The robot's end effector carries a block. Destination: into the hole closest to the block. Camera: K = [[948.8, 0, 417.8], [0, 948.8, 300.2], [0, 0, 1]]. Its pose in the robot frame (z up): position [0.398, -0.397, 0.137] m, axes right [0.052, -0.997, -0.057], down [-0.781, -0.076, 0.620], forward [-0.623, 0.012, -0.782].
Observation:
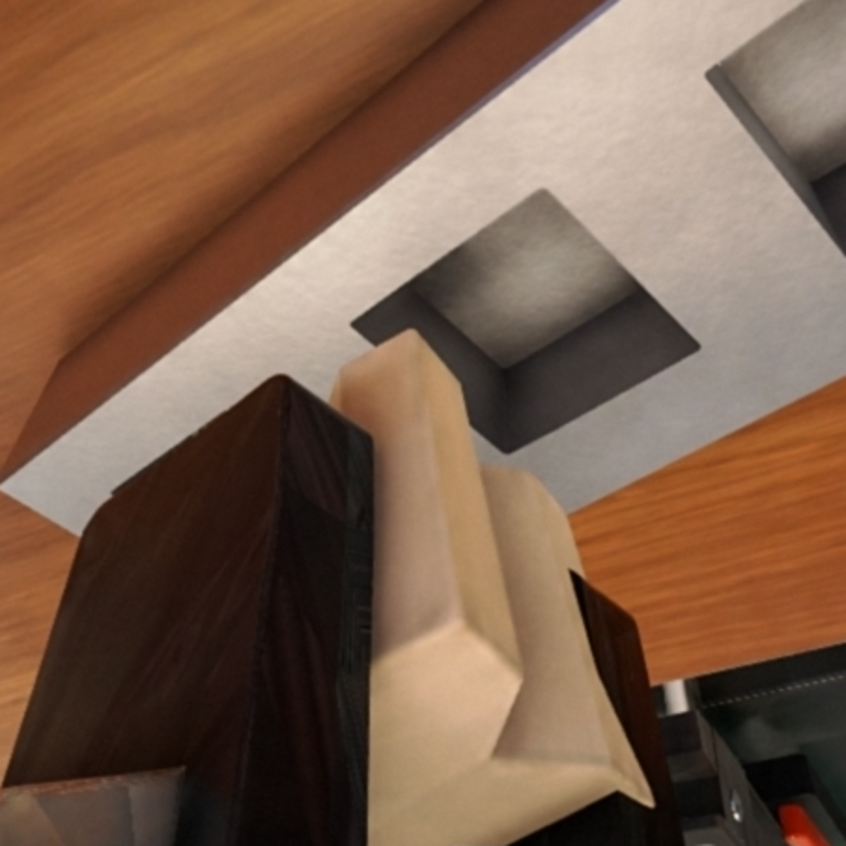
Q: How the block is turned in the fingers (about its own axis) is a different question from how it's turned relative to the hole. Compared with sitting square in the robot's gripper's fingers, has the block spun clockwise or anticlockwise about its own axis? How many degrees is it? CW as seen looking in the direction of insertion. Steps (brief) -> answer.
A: Across its leading end, its midline runs from (246, 555) to (498, 425)
Square in the fingers, that would run from (266, 569) to (480, 407)
So it's rolled about 11° clockwise
Answer: clockwise, 11 deg
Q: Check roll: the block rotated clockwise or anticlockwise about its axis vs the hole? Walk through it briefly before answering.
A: Across its leading end, its midline runs from (246, 555) to (498, 425)
Matched to the hole, that would run from (265, 569) to (481, 407)
So it's rolled about 11° clockwise
Answer: clockwise
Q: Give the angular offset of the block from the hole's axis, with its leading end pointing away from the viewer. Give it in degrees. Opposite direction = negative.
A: 4
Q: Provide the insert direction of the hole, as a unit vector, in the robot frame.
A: [0.00, 0.00, -1.00]
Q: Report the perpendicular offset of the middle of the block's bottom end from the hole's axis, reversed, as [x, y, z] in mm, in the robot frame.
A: [-4.9, -13.9, 0.0]
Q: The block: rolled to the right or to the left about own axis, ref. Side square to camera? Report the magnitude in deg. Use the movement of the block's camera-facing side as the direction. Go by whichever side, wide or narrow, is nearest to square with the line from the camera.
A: left, 30 deg
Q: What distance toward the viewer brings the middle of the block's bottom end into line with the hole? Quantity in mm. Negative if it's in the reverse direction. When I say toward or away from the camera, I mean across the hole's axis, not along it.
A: -5.6
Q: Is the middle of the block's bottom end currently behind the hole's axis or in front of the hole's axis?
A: in front
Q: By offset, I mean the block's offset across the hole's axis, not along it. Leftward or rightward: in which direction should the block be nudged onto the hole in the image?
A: Rightward
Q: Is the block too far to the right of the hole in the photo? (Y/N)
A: N
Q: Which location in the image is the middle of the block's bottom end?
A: (367, 492)
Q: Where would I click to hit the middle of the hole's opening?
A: (524, 336)
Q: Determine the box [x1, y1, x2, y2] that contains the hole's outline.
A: [346, 182, 703, 457]
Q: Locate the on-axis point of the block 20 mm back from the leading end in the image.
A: (384, 726)
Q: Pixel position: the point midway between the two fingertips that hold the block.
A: (374, 560)
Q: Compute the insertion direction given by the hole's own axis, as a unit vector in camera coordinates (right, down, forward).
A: [0.06, -0.62, 0.78]
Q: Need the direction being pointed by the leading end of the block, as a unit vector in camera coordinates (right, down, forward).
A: [-0.10, -0.56, 0.82]
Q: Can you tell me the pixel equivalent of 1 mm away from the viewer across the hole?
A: 7.3
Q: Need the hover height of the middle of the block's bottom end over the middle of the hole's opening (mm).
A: 26.6 mm
